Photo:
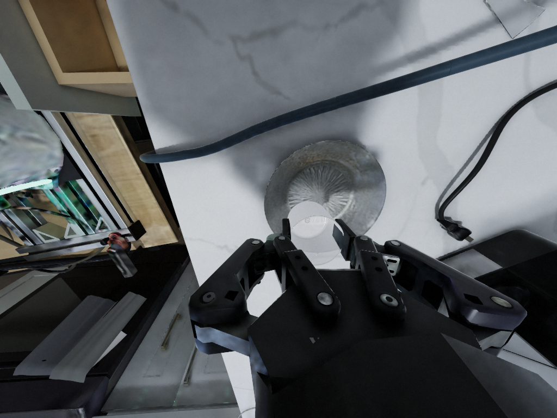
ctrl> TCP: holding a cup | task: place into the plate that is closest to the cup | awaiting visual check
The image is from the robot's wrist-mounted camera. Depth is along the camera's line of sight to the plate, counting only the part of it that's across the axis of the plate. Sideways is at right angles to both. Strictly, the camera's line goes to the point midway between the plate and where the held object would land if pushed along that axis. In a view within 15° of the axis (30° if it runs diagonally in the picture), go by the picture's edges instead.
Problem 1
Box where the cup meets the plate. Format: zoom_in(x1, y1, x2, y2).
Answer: zoom_in(180, 90, 430, 340)
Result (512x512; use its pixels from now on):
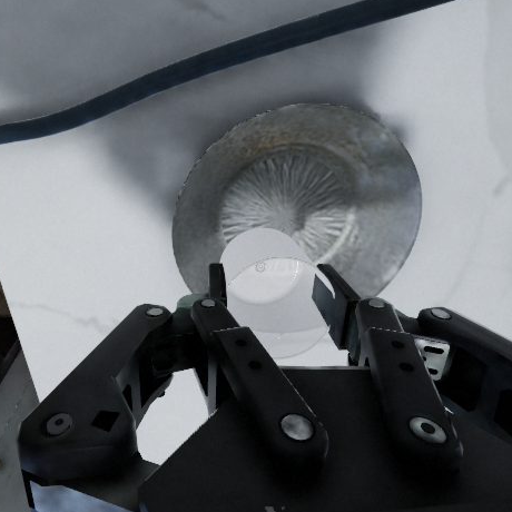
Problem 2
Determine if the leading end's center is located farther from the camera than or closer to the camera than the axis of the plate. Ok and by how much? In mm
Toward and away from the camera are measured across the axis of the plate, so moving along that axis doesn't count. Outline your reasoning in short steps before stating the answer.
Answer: Leading end at (260, 266), plate at (295, 236)
Gap along the axis ≈ 5.1 mm
Pushed straight in, it lands at (258, 261)
Its miss has a component of 6.9 px farther from the camera
Scale that way ≈ 1.59 px/mm
Offset = 6.9 / 1.59 = 4.3 mm
Answer: Farther, 4.3 mm
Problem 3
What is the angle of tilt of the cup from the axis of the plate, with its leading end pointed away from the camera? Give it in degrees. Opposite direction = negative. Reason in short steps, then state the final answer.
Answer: If it were straight, the cup would be seen about 32° from end-on
It's seen about 24° from end-on
Its rear end leans 32 - 24 = 8° closer to the camera, so its leading end points farther from the camera
Answer: +8
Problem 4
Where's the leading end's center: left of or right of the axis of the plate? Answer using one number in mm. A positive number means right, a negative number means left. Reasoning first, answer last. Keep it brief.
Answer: Leading end at (260, 266), plate at (295, 236)
Gap along the axis ≈ 5.1 mm
Pushed straight in, it lands at (258, 261)
Its miss has a component of 44.7 px left
Scale that way ≈ 1.87 px/mm
Offset = 44.7 / 1.87 = 23.9 mm
Answer: -23.9
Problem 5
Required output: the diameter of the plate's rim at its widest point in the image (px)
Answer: 254 px
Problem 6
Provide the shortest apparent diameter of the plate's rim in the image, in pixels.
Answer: 215 px
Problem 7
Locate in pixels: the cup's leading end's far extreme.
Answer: (277, 298)
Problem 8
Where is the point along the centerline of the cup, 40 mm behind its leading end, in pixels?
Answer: (274, 301)
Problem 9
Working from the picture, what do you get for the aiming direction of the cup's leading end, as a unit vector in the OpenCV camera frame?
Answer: [0.01, -0.31, 0.95]
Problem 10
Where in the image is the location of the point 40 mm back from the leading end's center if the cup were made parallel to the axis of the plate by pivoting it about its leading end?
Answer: (277, 312)
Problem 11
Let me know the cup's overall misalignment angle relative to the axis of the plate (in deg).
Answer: 8 degrees
